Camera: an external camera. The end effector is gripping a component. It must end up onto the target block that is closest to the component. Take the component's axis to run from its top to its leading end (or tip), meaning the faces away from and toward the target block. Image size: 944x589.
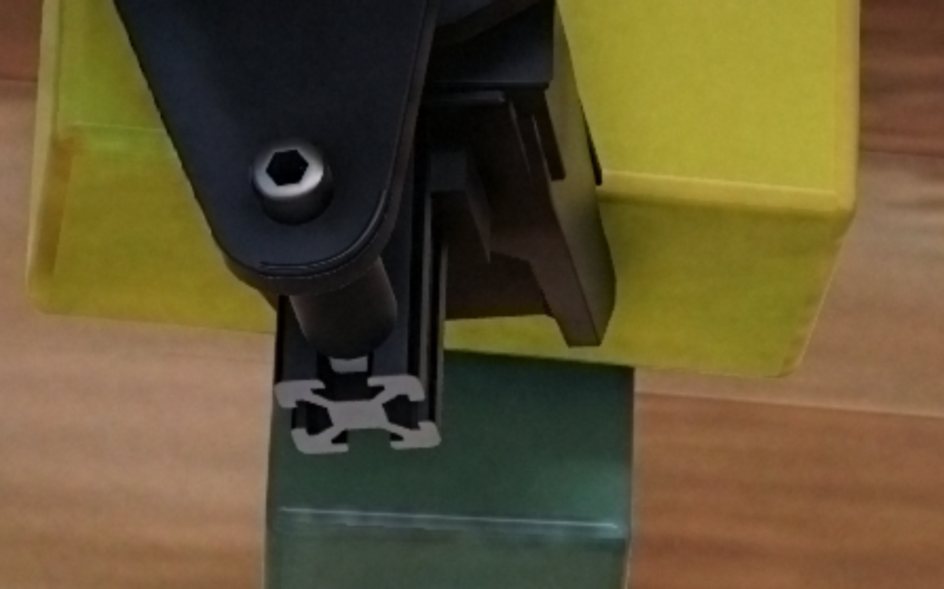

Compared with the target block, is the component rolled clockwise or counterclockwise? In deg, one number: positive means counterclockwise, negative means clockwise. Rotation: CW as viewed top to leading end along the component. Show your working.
Across its leading end, its midline runs from (33, 157) to (798, 226)
Matched to the target block, that would run from (34, 149) to (798, 234)
So it's rolled about 1° counterclockwise
=> 1
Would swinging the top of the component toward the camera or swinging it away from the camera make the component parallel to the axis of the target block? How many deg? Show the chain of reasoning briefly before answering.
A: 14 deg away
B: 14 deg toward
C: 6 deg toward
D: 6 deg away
Leading end at (418, 192)
10 mm back along its center line: (433, 130)
If it were straight, that would be at (424, 102)
The difference has a component of 23.6 px toward the camera
At about 9.32 px/mm, that's 23.6 / 9.32 = 2.5 mm
Its top leans asin(2.5 / 10) = 14° that way, so its leading end points away from the camera
=> A
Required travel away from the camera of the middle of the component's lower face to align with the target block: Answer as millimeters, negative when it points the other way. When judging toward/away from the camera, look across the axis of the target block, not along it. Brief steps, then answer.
Leading end at (418, 192), target block at (454, 387)
Gap along the axis ≈ 6.8 mm
Pushed straight on, it lands at (414, 251)
Its miss has a component of 132.7 px away from the camera
Scale that way ≈ 9.39 px/mm
Offset = 132.7 / 9.39 = 14.1 mm
=> -14.1
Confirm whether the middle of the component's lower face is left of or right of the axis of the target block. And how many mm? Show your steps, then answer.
Leading end at (418, 192), target block at (454, 387)
Gap along the axis ≈ 6.8 mm
Pushed straight on, it lands at (414, 251)
Its miss has a component of 49.5 px left
Scale that way ≈ 12.79 px/mm
Offset = 49.5 / 12.79 = 3.9 mm
=> 3.9 mm left
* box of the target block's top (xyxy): [261, 239, 640, 539]
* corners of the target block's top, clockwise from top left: (279, 239), (640, 261), (634, 539), (261, 517)
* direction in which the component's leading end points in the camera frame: [-0.13, 0.42, 0.90]
